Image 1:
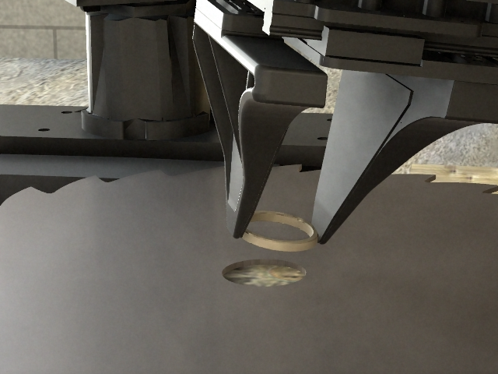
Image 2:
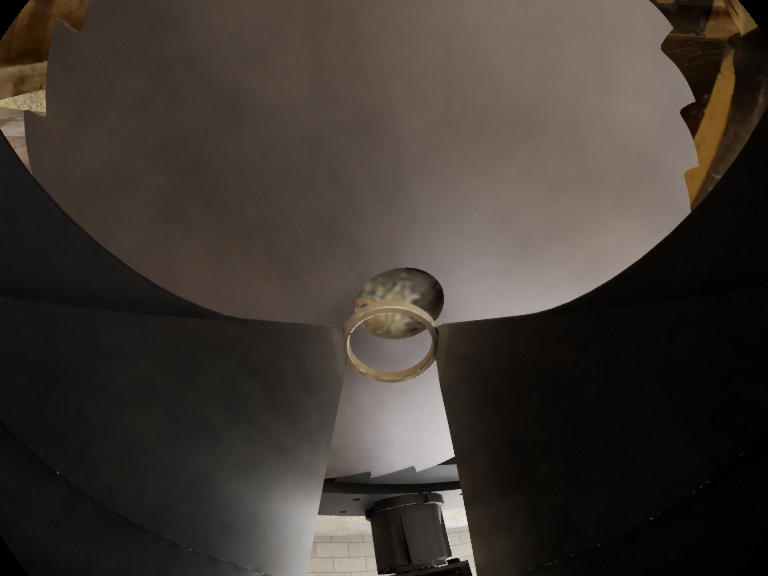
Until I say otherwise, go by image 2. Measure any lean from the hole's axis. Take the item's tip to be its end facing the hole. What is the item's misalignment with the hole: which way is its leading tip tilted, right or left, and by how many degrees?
Right, 7 degrees
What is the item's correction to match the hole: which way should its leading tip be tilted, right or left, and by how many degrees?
Left, 7 degrees
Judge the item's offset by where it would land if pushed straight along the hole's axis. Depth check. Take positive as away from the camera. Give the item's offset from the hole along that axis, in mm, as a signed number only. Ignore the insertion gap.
+2.2
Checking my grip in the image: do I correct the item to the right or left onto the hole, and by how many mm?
Right, 5.9 mm
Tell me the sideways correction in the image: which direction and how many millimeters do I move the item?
Right, 5.9 mm
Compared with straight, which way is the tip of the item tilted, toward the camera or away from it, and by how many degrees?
Away from the camera, 7°
